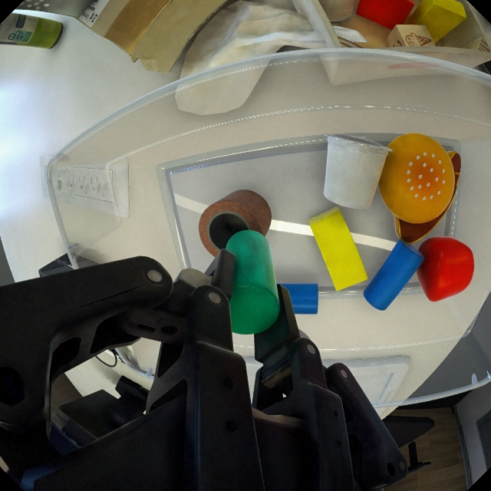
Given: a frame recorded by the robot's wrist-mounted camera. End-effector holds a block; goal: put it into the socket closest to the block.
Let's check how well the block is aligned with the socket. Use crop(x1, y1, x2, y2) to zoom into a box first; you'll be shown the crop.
crop(150, 160, 350, 360)
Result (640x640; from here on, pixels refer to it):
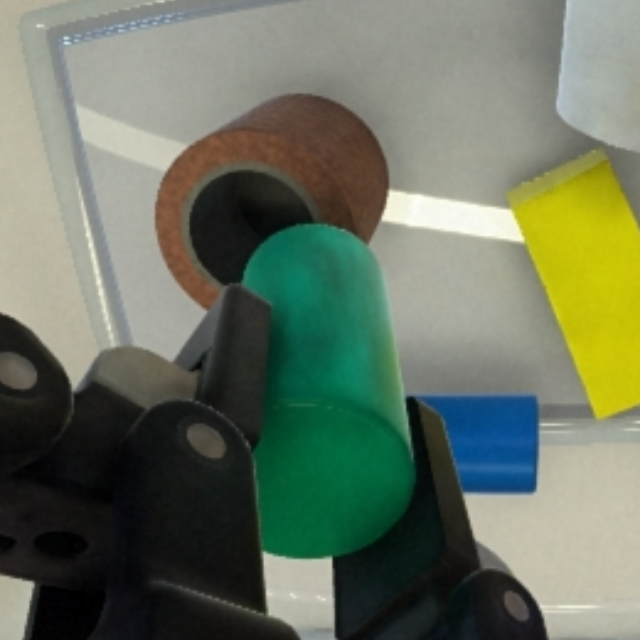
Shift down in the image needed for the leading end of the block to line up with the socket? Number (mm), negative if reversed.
-3.6
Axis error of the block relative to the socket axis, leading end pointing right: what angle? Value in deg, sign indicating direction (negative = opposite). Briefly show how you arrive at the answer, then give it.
Leading end at (314, 289)
50 mm back along its center line: (313, 440)
If it were straight, that would be at (228, 433)
The difference has a component of 83.0 px right
At about 6.83 px/mm, that's 83.0 / 6.83 = 12.2 mm
Its back end leans asin(12.2 / 50) = 14° that way, so its leading end points left
Answer: -14
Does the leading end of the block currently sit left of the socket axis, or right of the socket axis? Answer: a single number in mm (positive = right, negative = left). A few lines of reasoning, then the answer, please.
Leading end at (314, 289), socket at (251, 235)
Gap along the axis ≈ 16.6 mm
Pushed straight in, it lands at (333, 258)
Its miss has a component of 81.9 px right
Scale that way ≈ 4.34 px/mm
Offset = 81.9 / 4.34 = 18.9 mm
Answer: +18.9
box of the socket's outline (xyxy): [189, 170, 316, 296]
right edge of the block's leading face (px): (386, 289)
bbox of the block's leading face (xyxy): [243, 222, 385, 351]
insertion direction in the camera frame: [0.26, -0.39, 0.88]
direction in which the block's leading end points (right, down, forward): [0.01, -0.40, 0.91]
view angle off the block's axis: 25°
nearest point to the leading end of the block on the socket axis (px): (225, 263)
